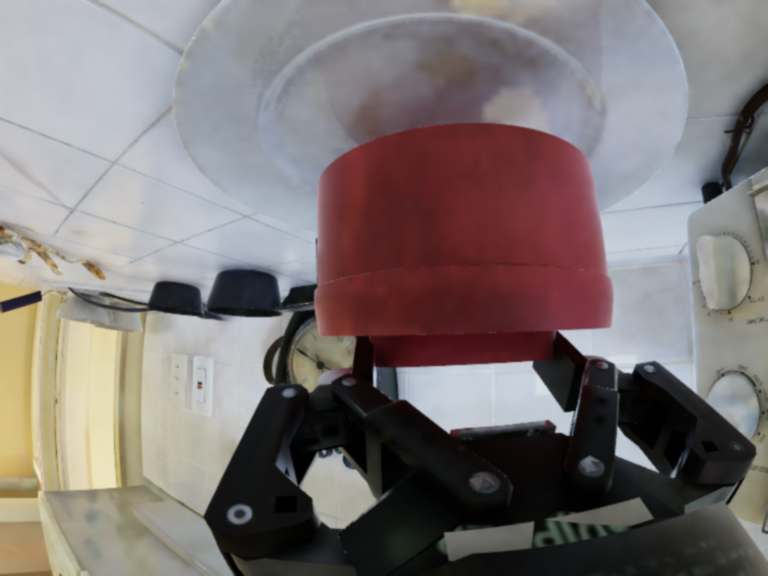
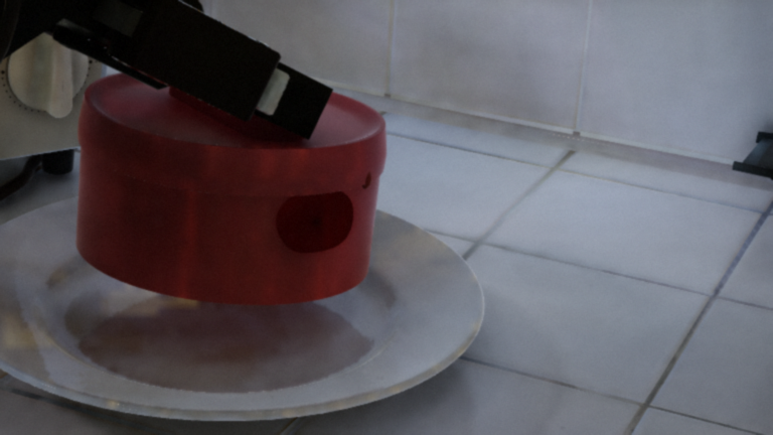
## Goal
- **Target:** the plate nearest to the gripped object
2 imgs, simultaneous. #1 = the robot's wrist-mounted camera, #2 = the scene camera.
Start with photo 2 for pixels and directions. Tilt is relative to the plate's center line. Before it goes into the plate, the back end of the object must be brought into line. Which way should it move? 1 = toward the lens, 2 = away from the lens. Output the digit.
1
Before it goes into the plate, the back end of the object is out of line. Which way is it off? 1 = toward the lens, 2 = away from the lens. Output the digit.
2
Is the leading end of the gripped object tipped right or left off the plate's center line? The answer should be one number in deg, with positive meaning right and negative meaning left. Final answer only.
-3
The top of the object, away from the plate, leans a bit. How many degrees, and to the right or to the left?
3° to the right
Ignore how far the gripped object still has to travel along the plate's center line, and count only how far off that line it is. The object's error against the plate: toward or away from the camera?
Away
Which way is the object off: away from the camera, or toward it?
away
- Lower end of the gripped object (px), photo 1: (455,190)
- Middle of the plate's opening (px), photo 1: (433,165)
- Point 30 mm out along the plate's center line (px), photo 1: (434,231)
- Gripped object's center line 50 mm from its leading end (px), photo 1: (461,306)
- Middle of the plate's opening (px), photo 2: (218,282)
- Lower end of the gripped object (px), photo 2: (223,252)
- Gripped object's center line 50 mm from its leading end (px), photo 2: (235,133)
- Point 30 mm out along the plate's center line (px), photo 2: (220,213)
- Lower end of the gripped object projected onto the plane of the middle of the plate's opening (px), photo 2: (223,268)
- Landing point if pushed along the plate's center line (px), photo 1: (454,176)
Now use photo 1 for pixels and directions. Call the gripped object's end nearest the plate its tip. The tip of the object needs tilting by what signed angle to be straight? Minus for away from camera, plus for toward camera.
-6°
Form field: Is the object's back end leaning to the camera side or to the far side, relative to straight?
The back end leans 6° to the far side.
